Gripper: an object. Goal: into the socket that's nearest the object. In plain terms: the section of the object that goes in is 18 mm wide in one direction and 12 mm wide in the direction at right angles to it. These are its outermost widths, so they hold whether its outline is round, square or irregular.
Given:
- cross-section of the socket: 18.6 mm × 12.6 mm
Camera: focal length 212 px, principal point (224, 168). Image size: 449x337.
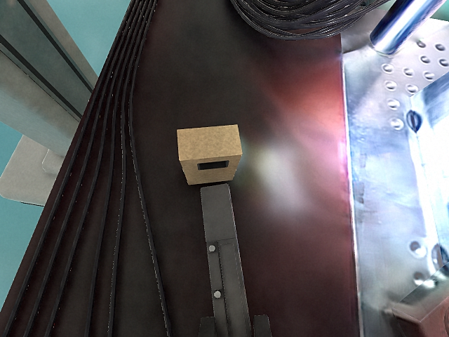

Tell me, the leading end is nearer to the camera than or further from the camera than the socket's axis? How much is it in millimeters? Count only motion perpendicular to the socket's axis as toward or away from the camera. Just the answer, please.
0.7 mm nearer
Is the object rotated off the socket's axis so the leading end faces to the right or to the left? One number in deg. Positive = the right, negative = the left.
0
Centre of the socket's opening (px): (213, 165)
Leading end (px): (215, 187)
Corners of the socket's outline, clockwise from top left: (198, 163), (227, 160), (226, 167), (199, 169)
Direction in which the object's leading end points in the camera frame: [-0.14, -0.93, 0.33]
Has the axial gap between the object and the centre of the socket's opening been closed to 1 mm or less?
No
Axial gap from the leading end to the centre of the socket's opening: 15.3 mm
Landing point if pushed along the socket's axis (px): (212, 165)
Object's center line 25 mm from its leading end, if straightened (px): (220, 226)
